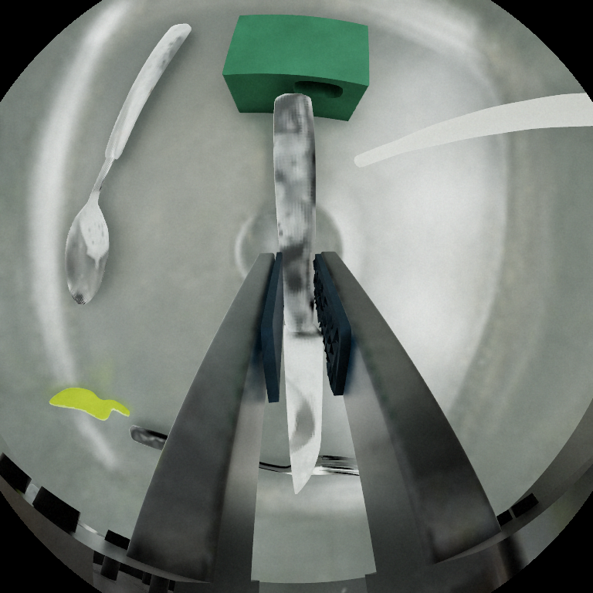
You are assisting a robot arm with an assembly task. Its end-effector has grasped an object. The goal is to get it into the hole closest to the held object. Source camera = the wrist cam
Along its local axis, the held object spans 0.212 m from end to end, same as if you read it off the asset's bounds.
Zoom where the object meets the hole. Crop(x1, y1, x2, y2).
crop(190, 10, 390, 210)
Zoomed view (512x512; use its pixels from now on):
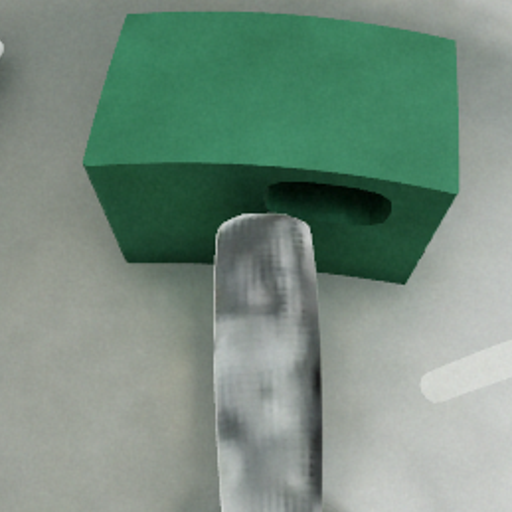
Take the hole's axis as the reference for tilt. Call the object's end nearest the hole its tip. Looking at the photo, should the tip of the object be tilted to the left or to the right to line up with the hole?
To the right.
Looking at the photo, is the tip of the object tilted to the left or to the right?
To the left.
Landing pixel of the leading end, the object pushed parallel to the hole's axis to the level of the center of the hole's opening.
[265, 205]
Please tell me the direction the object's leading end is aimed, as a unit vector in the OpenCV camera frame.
[-0.02, -0.98, -0.19]
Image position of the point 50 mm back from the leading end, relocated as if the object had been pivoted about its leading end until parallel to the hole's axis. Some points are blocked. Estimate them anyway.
[234, 495]
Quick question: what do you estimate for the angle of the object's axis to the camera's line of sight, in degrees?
54°
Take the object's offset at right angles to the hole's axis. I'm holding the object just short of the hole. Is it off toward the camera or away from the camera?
It's off away from the camera.
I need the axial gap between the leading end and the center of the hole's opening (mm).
3.1 mm
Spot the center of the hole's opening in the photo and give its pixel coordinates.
[327, 203]
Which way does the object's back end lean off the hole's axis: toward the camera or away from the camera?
toward
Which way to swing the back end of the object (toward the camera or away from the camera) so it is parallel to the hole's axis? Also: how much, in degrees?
away, 4°
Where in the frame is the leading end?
[263, 219]
